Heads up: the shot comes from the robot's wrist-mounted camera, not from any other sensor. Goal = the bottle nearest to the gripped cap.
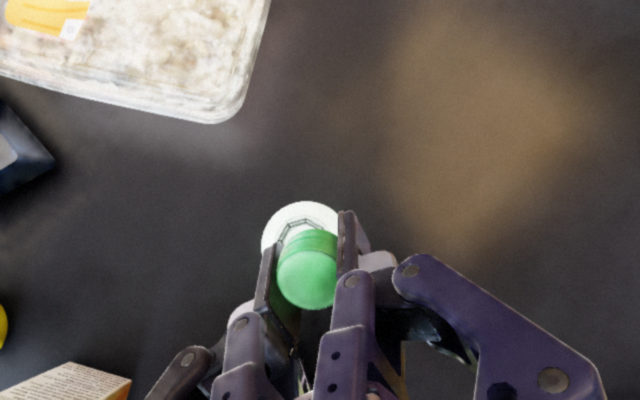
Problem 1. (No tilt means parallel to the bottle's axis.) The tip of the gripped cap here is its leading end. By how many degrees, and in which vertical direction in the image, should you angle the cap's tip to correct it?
25° down

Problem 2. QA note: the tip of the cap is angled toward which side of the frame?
Right

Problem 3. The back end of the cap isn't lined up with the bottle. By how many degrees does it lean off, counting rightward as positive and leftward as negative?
-5°

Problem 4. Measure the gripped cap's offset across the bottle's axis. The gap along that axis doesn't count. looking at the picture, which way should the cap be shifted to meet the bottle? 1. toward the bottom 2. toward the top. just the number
2

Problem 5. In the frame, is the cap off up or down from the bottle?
down

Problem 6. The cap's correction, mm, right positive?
-5.3 mm
